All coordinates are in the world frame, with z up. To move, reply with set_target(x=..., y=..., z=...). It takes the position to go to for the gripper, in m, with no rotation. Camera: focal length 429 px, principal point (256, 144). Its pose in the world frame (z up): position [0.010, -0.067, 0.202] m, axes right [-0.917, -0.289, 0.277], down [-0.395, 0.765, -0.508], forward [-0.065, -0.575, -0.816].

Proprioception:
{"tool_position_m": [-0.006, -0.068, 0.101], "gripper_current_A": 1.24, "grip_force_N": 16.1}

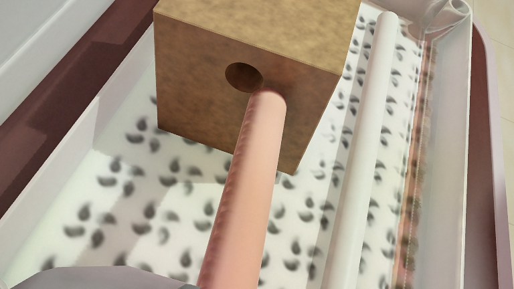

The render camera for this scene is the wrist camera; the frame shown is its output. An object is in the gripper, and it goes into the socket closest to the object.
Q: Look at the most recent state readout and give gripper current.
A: 1.24 A
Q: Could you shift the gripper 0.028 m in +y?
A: set_target(x=-0.006, y=-0.040, z=0.101)
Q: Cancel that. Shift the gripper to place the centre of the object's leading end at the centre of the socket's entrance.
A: set_target(x=0.007, y=-0.074, z=0.103)
